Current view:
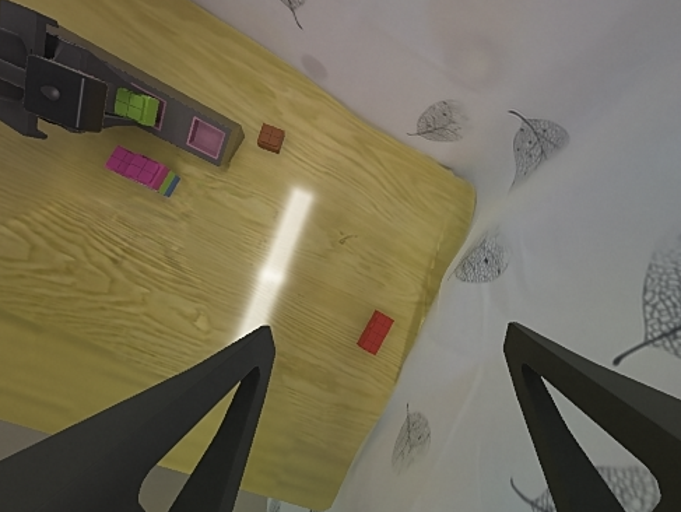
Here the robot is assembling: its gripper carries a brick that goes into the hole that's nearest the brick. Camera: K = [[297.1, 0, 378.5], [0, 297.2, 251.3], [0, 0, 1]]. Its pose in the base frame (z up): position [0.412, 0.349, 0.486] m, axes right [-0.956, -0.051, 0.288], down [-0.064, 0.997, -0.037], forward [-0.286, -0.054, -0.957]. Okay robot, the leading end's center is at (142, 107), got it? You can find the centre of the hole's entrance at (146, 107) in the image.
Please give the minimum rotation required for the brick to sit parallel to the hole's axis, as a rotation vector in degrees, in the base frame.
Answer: [-14, 1, 2]

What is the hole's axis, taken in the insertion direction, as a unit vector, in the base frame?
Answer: [-0.16, -0.57, -0.81]

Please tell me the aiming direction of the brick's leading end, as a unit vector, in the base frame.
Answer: [-0.16, -0.35, -0.92]

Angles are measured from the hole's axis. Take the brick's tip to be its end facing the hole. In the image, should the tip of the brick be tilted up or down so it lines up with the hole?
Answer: up

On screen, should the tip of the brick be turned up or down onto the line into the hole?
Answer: up

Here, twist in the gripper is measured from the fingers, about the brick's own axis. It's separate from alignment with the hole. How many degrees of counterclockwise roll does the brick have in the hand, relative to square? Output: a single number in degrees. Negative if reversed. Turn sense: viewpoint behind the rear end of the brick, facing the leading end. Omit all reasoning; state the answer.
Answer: 0
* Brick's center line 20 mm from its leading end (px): (131, 105)
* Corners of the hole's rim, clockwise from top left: (132, 85), (164, 102), (158, 128), (128, 113)
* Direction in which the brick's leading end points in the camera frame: [-0.10, -0.30, 0.95]

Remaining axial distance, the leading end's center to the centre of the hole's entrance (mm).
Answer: Unclear at this size: roughly 0 to 14 mm. A closer look would help.
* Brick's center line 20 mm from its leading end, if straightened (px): (131, 110)
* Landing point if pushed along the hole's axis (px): (146, 107)
